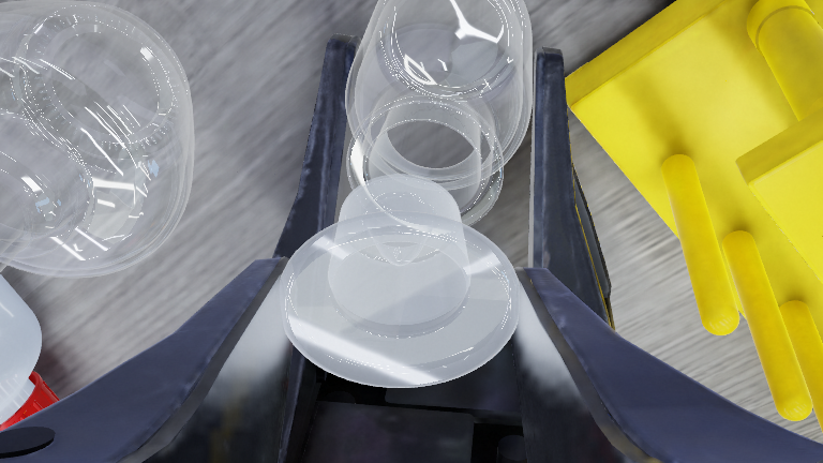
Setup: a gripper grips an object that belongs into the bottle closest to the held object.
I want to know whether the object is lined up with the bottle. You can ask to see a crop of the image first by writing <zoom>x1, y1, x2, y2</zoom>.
<zoom>260, 0, 690, 430</zoom>
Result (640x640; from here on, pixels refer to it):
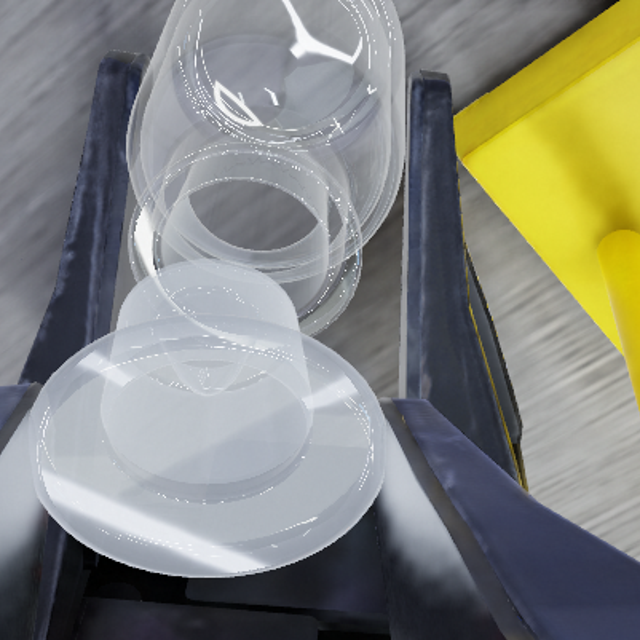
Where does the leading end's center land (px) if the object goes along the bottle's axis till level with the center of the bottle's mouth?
(234, 210)
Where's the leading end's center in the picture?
(207, 329)
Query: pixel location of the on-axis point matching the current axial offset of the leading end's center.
(219, 380)
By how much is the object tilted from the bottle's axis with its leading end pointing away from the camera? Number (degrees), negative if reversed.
-7
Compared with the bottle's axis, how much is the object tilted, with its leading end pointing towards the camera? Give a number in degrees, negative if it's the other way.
7
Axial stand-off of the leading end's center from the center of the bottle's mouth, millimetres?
29.6 mm
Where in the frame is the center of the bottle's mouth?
(243, 258)
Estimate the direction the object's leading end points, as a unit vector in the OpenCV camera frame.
[-0.01, -0.68, 0.74]
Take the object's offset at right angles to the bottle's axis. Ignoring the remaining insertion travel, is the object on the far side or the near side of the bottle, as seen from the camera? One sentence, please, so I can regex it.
It is on the near side.
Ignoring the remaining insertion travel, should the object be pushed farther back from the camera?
Yes.
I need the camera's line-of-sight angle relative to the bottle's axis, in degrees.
31
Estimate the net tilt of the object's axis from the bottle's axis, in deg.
11
